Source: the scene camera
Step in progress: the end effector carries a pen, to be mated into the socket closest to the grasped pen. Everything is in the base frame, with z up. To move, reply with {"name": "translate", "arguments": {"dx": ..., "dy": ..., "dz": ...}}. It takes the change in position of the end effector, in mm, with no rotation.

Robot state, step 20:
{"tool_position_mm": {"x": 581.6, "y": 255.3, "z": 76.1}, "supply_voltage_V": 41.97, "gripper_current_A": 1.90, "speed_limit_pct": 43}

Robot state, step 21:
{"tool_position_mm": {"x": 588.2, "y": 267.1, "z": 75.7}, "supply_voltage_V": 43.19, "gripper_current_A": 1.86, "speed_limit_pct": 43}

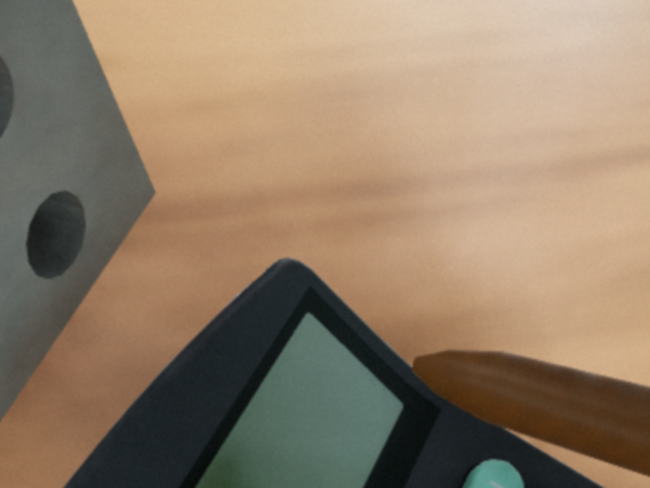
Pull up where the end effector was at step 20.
{"x": 581.6, "y": 255.3, "z": 76.1}
